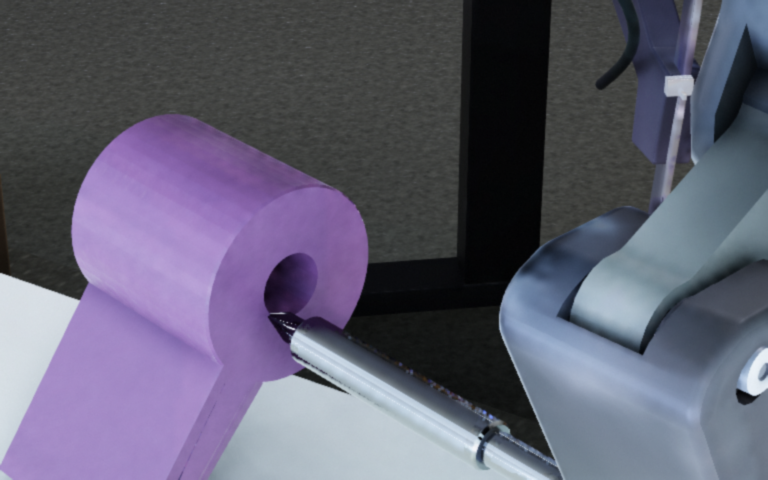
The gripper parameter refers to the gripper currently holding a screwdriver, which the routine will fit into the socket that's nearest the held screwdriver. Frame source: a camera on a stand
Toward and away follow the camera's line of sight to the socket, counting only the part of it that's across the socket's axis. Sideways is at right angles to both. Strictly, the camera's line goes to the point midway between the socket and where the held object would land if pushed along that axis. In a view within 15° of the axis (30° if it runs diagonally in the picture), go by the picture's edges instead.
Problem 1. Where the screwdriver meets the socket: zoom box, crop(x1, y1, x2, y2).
crop(200, 230, 390, 420)
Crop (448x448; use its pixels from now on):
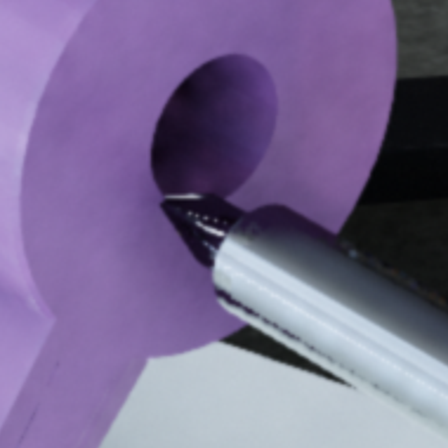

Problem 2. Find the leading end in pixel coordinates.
[164, 203]

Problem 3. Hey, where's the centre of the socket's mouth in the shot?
[214, 131]

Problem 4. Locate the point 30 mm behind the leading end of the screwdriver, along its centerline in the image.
[417, 352]

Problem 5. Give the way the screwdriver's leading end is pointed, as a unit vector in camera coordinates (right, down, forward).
[-0.68, -0.35, 0.64]

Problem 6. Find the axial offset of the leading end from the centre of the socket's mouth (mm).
0.7 mm

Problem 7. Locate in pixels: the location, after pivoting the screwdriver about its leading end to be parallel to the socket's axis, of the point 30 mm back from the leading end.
[416, 352]

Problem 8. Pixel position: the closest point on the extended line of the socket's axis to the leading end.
[220, 134]

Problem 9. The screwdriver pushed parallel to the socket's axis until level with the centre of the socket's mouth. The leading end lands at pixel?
[158, 200]
